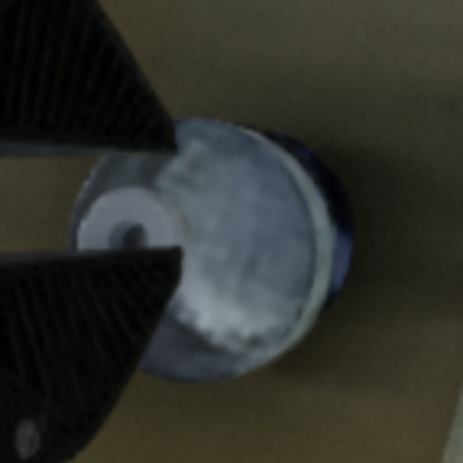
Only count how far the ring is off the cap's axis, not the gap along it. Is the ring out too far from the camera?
No
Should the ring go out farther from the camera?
Yes
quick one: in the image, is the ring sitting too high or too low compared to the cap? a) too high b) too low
a
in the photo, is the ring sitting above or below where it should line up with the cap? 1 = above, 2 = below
1
